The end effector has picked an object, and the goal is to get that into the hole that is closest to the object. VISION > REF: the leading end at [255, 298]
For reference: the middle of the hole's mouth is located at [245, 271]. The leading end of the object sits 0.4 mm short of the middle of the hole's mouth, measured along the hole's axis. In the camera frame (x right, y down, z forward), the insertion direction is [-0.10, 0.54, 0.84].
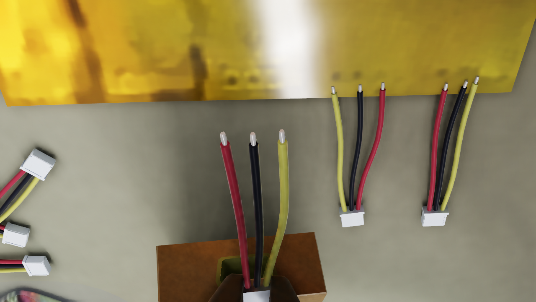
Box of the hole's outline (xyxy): [220, 255, 273, 287]
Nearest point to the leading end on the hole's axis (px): [246, 270]

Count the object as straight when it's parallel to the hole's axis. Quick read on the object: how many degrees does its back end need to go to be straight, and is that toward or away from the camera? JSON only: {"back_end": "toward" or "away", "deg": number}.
{"back_end": "toward", "deg": 4}

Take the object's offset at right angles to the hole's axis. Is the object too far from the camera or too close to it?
Too close to the camera, by 5.2 mm.

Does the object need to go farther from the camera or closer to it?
Farther from the camera, by 5.2 mm.
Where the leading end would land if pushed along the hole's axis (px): [255, 298]

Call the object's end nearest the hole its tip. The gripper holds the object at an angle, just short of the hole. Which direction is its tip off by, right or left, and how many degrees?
Right, 4 degrees
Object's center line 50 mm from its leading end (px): [270, 146]
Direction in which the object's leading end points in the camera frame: [-0.06, 0.61, 0.79]
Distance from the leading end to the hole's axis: 6.1 mm
